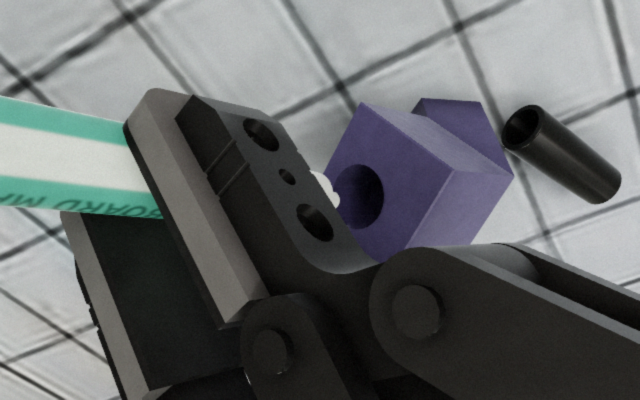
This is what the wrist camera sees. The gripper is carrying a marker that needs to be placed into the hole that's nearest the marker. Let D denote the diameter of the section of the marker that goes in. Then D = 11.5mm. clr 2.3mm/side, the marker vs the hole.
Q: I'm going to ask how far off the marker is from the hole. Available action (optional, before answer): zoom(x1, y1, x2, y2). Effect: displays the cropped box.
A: zoom(320, 130, 440, 250)
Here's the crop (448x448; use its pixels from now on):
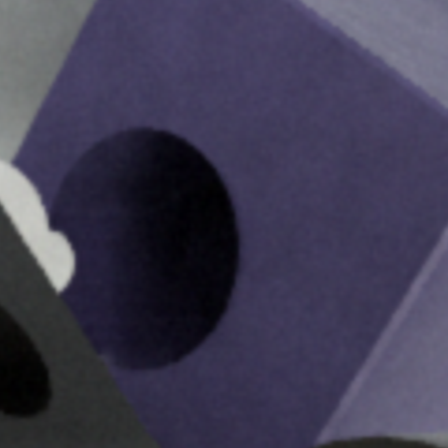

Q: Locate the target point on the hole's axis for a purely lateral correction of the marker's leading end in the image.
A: [23, 245]

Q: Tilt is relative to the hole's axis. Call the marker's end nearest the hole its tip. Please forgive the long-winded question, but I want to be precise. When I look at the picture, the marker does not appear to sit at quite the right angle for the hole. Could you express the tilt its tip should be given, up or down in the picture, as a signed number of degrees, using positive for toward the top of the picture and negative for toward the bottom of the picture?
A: +4°

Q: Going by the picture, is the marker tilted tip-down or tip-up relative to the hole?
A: tip-down

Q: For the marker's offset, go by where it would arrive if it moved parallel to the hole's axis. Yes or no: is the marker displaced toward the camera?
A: Yes

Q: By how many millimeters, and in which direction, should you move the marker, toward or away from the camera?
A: 3.6 mm away from the camera

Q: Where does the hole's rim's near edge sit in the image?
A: [239, 251]

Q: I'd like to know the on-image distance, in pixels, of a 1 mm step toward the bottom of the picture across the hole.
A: 15.1

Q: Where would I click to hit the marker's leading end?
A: [67, 266]

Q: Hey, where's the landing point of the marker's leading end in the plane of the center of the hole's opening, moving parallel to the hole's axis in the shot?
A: [181, 269]

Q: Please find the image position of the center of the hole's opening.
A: [138, 249]

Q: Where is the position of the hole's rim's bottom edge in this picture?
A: [135, 370]
